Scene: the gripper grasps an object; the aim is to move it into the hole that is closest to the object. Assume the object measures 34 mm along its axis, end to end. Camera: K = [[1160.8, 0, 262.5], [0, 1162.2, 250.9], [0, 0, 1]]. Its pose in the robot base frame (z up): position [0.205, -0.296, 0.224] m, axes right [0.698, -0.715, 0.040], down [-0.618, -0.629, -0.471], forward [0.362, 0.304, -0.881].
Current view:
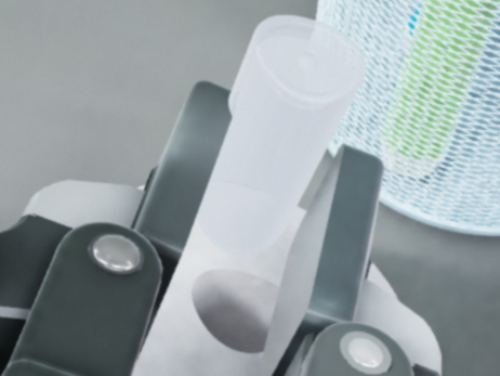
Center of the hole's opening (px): [243, 308]
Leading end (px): [238, 213]
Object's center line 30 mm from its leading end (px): [300, 78]
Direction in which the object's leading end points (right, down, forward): [-0.29, 0.57, 0.77]
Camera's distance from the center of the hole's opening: 18.6 cm
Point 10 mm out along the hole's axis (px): [263, 267]
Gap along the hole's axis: 16.2 mm
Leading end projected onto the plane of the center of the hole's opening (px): [208, 284]
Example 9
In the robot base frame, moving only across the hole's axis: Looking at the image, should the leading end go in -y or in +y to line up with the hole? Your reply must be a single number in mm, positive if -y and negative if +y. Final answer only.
6.9
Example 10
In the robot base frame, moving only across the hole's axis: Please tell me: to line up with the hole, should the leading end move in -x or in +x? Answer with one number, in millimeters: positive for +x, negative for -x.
1.1
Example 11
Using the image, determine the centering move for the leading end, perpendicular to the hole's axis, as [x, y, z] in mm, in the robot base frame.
[1.1, -6.9, -0.5]
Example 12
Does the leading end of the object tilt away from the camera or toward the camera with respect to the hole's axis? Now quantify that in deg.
Away, 9°
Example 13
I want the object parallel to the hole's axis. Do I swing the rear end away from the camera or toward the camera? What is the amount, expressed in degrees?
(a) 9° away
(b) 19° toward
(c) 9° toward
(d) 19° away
a
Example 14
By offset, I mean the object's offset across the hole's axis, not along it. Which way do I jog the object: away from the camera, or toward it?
toward
